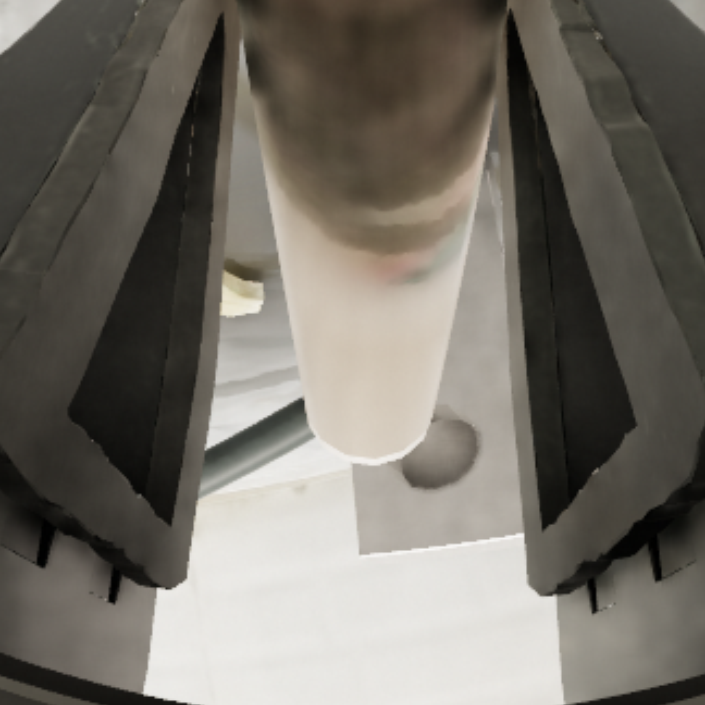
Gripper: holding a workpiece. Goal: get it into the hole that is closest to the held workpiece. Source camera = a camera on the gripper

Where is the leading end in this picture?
(369, 410)
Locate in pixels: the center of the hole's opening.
(430, 446)
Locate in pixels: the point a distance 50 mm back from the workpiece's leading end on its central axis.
(362, 336)
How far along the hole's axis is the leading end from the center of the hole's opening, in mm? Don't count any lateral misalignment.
82 mm
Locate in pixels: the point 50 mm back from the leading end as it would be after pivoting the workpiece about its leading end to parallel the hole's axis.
(297, 348)
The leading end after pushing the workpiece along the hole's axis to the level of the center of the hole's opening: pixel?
(442, 467)
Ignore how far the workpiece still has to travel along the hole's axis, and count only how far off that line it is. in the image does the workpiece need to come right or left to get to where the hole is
left
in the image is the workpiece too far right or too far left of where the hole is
too far right
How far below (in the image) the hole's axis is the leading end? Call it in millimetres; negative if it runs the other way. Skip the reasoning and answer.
7
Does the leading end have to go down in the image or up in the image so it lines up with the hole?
Up
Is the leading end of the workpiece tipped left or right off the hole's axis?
Left
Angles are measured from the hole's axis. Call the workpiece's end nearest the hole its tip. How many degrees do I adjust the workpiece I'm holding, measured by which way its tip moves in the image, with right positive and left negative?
12°
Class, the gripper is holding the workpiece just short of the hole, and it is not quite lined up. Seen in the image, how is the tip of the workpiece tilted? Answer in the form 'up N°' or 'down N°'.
down 2°
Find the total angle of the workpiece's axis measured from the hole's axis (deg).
13°
